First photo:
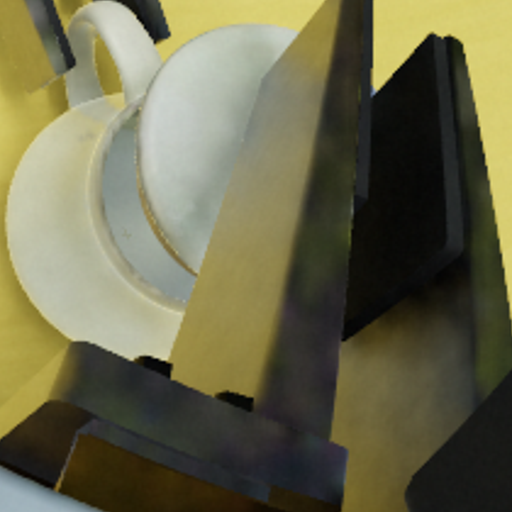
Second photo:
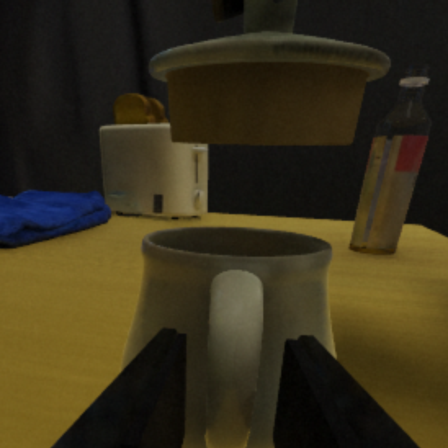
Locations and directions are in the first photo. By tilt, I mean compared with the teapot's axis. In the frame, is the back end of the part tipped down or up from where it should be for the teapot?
up
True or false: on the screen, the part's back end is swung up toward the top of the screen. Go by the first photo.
True
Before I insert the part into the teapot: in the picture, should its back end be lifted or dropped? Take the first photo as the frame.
Dropped
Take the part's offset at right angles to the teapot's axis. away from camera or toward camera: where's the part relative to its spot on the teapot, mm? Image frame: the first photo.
toward camera, 5.0 mm
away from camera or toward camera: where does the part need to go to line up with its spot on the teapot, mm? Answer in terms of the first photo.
away from camera, 5.0 mm
